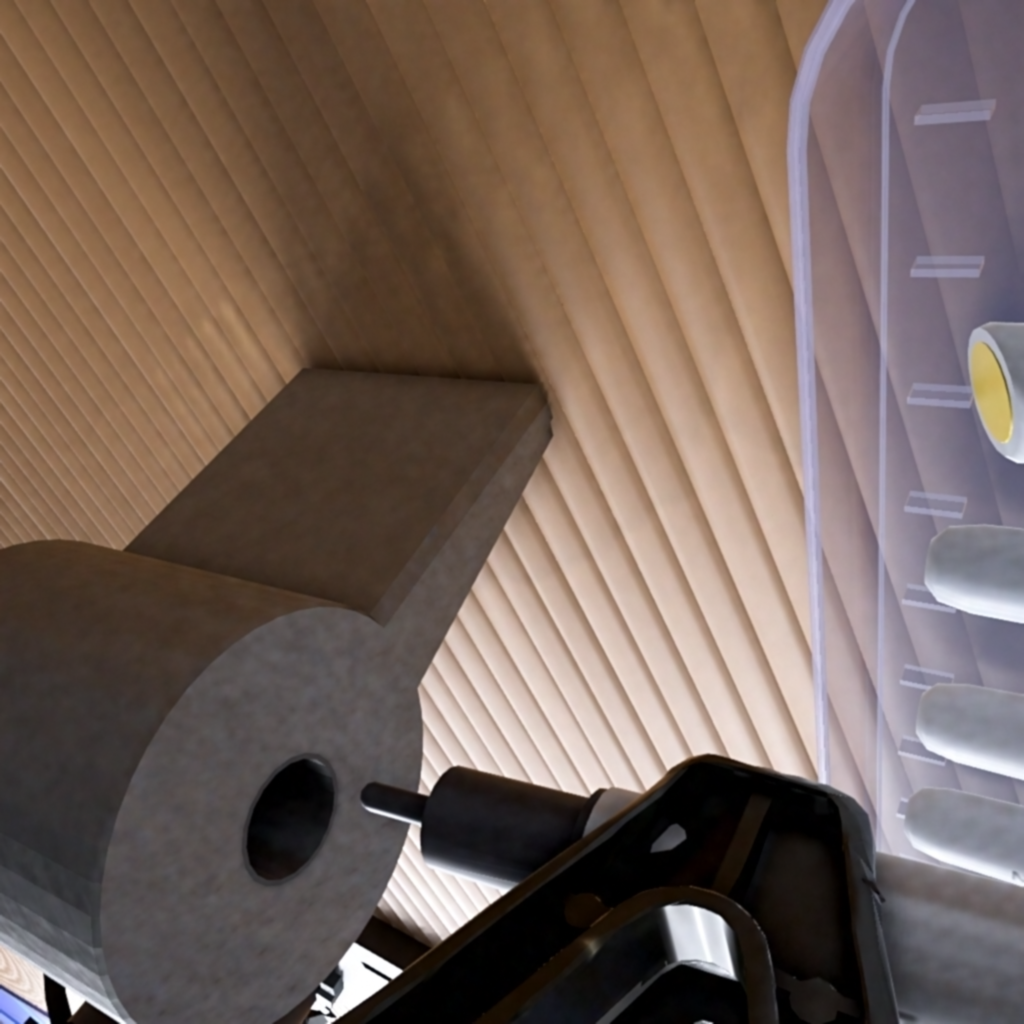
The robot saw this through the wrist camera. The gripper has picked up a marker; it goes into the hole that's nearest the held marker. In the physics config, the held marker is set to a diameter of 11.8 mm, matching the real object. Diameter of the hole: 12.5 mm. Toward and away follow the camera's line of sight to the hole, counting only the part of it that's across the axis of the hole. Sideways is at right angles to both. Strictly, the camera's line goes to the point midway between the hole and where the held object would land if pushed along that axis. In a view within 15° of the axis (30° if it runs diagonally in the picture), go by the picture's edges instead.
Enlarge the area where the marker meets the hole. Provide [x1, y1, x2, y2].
[90, 484, 630, 1024]
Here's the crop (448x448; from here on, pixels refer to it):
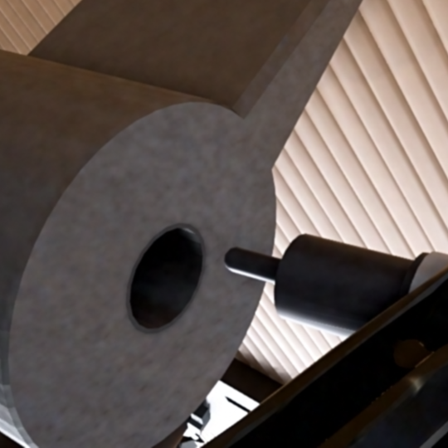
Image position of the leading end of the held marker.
(226, 256)
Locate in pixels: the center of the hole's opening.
(168, 277)
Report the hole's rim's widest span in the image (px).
107
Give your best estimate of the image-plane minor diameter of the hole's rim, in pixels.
62
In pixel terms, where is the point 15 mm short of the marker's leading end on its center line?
(341, 288)
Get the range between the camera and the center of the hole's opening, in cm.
10.4 cm
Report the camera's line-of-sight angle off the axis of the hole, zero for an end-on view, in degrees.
51.5
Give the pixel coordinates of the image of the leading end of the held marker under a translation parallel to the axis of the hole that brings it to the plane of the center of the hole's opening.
(163, 232)
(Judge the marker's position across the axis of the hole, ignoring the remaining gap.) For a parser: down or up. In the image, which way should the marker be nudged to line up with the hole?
down
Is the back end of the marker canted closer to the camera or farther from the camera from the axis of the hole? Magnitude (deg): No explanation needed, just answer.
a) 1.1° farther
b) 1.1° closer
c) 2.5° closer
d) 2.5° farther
d
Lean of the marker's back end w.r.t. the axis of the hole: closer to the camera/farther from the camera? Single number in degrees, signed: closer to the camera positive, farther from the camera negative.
-2.5
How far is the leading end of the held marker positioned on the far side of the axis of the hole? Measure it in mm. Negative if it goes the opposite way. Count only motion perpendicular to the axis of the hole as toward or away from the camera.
-4.4
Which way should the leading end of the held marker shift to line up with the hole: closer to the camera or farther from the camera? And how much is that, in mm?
4.4 mm farther
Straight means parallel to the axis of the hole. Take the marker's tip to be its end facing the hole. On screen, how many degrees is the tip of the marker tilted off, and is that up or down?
4.1°, down
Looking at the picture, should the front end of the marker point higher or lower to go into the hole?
higher
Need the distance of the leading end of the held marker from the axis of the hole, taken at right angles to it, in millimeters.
6.4
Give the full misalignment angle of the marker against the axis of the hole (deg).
4.8
